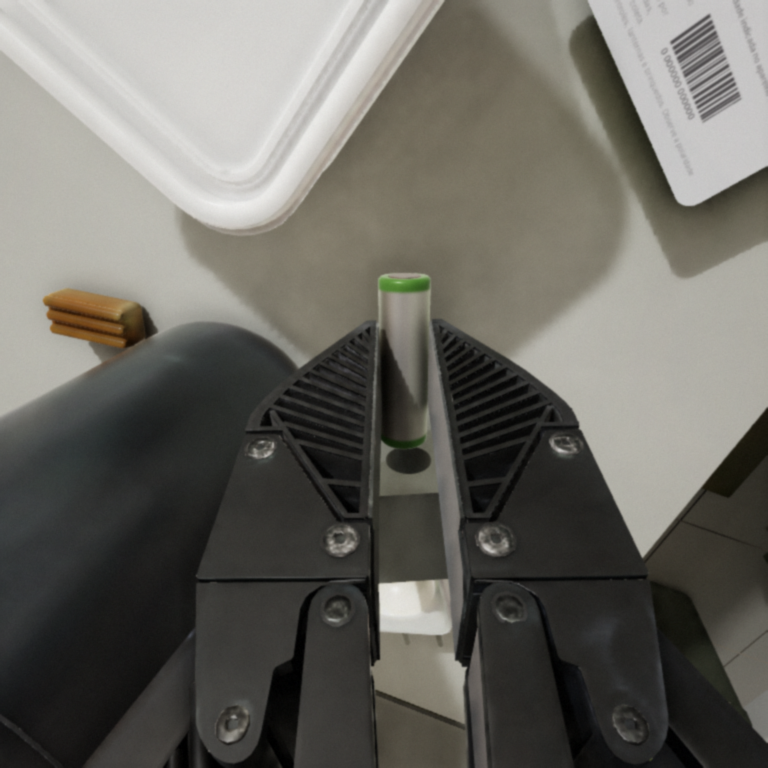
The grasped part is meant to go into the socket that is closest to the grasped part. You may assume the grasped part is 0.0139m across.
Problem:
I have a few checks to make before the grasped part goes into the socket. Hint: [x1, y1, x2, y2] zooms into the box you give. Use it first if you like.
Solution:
[290, 300, 590, 600]
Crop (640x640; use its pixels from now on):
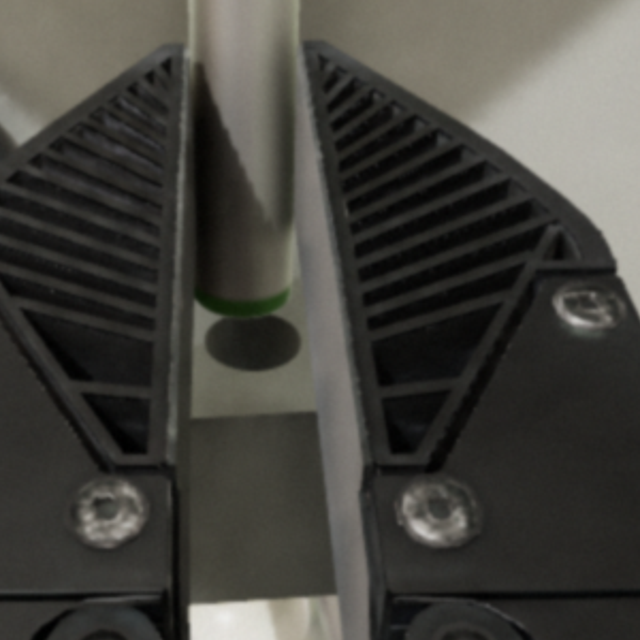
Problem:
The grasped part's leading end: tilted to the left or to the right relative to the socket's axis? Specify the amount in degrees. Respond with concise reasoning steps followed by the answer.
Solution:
Leading end at (241, 303)
30 mm back along its center line: (243, 102)
If it were straight, that would be at (242, 111)
The difference has a component of 1.1 px to the right
At about 7.66 px/mm, that's 1.1 / 7.66 = 0.1 mm
Its tail end leans asin(0.1 / 30) = 0° that way
Answer: 0 degrees
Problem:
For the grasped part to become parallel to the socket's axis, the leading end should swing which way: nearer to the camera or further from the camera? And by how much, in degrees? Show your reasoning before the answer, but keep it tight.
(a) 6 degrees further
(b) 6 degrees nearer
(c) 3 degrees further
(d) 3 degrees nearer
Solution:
If it were straight, the grasped part would be seen about 55° from end-on
It's seen about 61° from end-on
Its tail end leans 61 - 55 = 6° further from the camera, so its leading end points nearer to the camera
Answer: a
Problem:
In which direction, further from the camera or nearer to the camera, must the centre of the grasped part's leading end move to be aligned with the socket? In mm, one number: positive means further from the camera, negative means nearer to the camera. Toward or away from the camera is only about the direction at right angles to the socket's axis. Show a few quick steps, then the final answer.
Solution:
Leading end at (241, 303), socket at (252, 340)
Gap along the axis ≈ 10.1 mm
Pushed straight in, it lands at (241, 359)
Its miss has a component of 19.5 px nearer to the camera
Scale that way ≈ 4.11 px/mm
Offset = 19.5 / 4.11 = 4.7 mm
Answer: 4.7
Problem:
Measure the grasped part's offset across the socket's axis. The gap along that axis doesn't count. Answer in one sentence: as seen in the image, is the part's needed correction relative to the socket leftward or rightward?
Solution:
Its needed correction is rightward.
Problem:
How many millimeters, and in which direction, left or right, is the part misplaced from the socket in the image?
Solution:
1.6 mm, left
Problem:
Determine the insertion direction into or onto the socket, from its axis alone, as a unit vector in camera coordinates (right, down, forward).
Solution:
[0.02, 0.89, 0.46]
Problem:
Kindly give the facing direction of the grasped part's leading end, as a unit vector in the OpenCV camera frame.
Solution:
[0.01, 0.93, 0.37]
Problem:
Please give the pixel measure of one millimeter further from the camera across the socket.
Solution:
4.0
